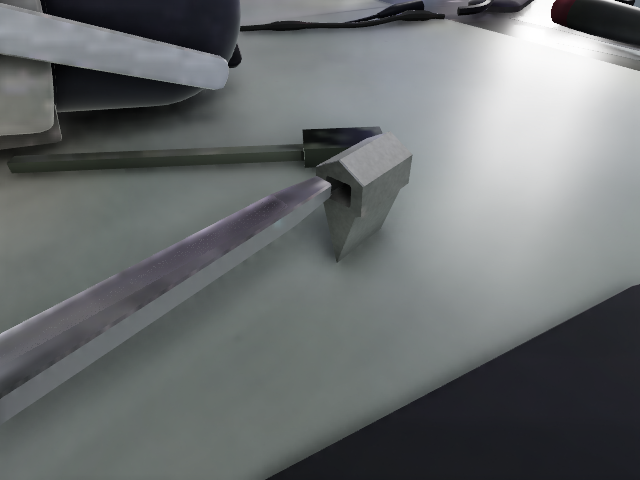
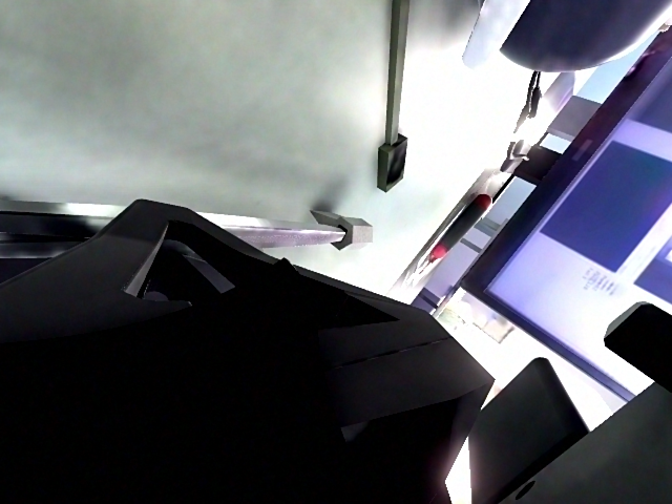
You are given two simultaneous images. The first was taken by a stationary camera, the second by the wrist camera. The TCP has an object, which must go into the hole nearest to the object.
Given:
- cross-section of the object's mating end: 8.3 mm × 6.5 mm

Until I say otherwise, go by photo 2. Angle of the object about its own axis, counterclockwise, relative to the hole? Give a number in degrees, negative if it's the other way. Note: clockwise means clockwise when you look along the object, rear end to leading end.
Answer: -7.0
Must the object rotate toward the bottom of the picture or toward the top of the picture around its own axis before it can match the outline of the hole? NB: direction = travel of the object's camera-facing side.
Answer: Up
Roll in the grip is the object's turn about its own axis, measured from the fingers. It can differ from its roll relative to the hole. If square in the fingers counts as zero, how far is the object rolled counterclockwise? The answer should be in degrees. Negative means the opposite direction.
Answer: -5.4
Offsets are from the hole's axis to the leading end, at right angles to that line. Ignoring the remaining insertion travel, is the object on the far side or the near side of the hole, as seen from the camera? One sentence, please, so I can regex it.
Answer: It is on the near side.
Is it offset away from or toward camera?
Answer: Toward
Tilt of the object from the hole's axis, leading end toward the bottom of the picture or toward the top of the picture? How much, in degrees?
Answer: 0.2° down
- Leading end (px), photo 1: (323, 186)
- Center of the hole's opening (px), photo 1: (338, 191)
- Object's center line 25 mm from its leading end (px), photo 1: (254, 227)
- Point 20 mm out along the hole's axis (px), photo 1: (288, 222)
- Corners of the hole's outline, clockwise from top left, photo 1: (326, 174), (351, 185), (350, 208), (326, 196)
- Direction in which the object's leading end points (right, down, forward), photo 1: [0.67, -0.47, 0.58]
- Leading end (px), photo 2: (340, 234)
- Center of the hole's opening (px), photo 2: (339, 233)
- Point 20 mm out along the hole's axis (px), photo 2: (319, 233)
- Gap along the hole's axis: 5 mm
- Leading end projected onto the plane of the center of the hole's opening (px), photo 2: (345, 234)
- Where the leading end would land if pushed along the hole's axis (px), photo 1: (334, 179)
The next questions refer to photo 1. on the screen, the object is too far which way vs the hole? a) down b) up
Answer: b
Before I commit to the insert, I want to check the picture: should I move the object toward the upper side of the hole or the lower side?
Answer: Move it toward the lower side in the picture.
